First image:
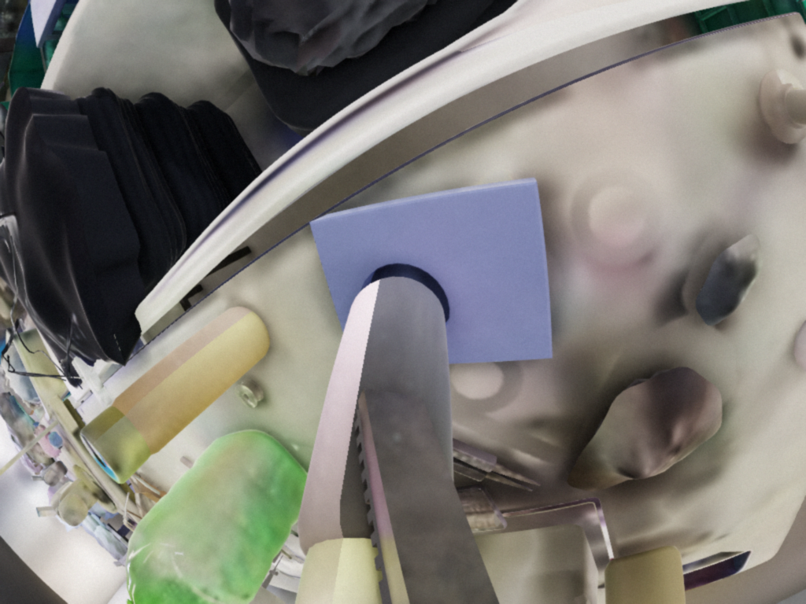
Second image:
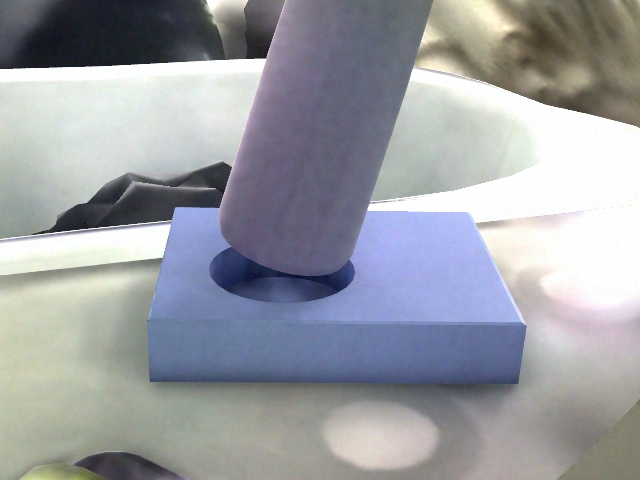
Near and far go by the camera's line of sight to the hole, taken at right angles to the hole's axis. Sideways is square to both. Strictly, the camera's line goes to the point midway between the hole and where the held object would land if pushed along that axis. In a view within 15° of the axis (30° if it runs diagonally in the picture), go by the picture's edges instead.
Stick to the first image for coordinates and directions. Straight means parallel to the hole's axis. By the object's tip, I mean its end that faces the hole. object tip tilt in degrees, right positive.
-12.7

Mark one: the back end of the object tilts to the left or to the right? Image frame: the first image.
right

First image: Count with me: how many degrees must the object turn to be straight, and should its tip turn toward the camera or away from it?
7.6 degrees, toward the camera.
